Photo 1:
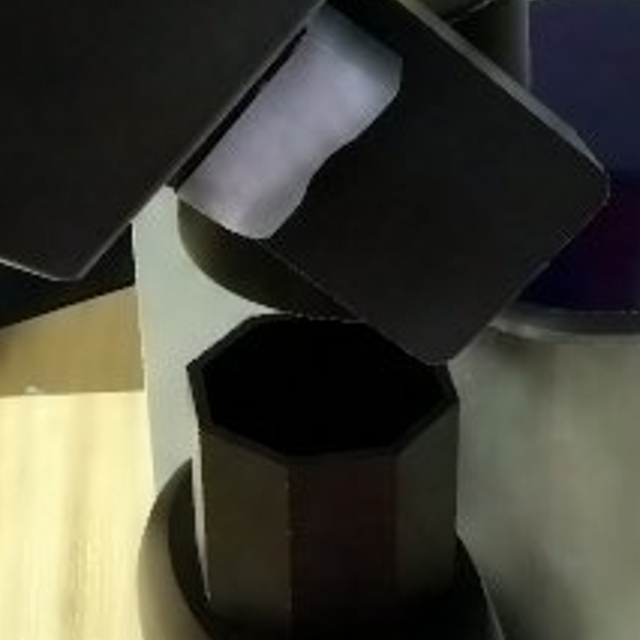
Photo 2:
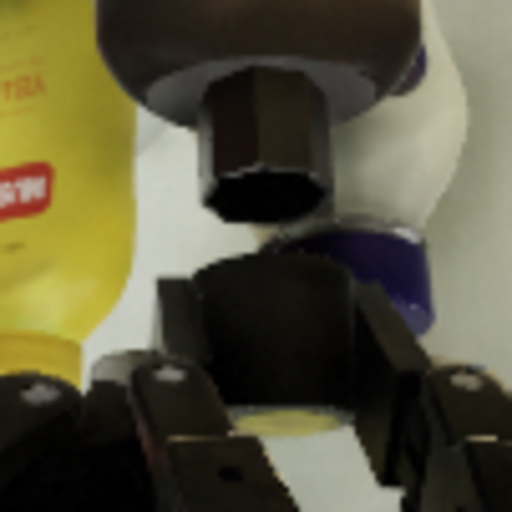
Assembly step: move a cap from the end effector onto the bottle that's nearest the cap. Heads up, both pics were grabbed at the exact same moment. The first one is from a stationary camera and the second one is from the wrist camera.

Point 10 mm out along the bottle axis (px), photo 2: x=268, y=244
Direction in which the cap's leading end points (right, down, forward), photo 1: [0.02, 0.77, 0.63]
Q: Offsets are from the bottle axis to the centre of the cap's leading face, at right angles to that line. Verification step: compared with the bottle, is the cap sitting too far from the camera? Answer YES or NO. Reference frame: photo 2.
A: YES
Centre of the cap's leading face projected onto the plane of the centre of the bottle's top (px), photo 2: x=264, y=206
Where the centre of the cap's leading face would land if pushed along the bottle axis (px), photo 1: x=355, y=373
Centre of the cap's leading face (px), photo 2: x=268, y=284
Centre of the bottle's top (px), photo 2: x=266, y=198
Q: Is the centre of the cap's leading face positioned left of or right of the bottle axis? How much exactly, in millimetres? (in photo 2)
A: 0.4 mm left
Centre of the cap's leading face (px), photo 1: x=354, y=223
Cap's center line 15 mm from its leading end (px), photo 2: x=272, y=361
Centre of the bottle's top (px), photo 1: x=320, y=382
